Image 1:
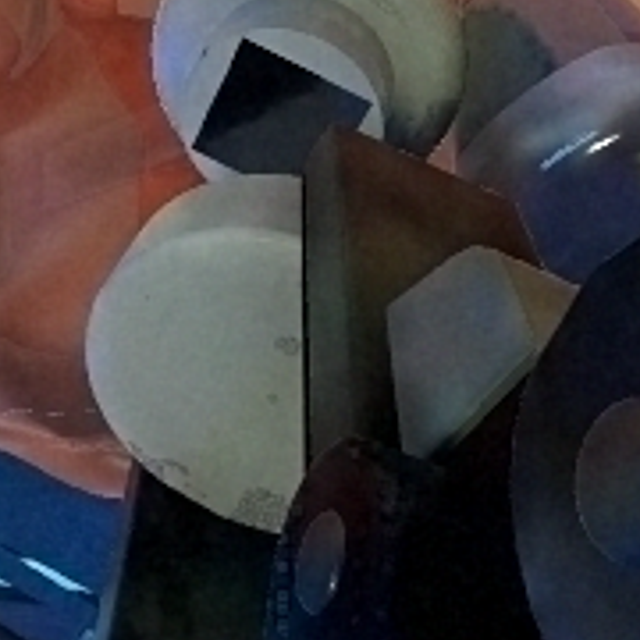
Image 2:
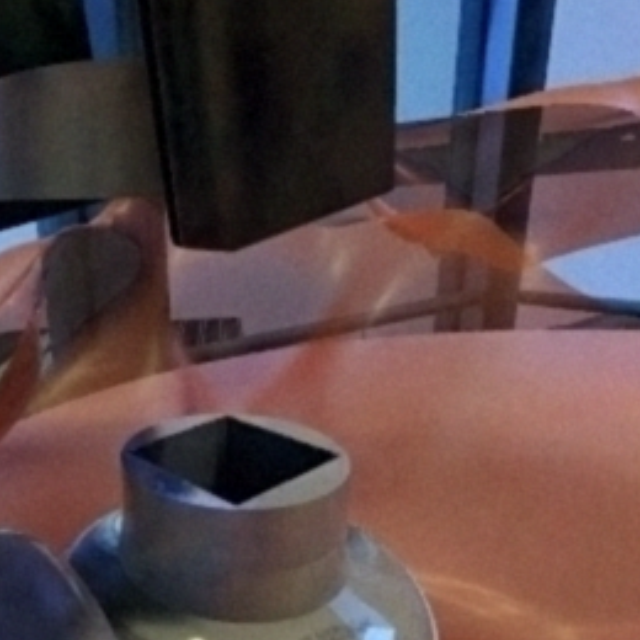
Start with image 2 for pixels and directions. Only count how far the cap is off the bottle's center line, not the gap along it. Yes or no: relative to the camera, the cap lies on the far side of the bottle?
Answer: No
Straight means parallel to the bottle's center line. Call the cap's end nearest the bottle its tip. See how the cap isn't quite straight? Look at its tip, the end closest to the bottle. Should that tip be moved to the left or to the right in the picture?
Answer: Right
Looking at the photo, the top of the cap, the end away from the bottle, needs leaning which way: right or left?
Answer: left
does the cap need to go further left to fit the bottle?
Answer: no
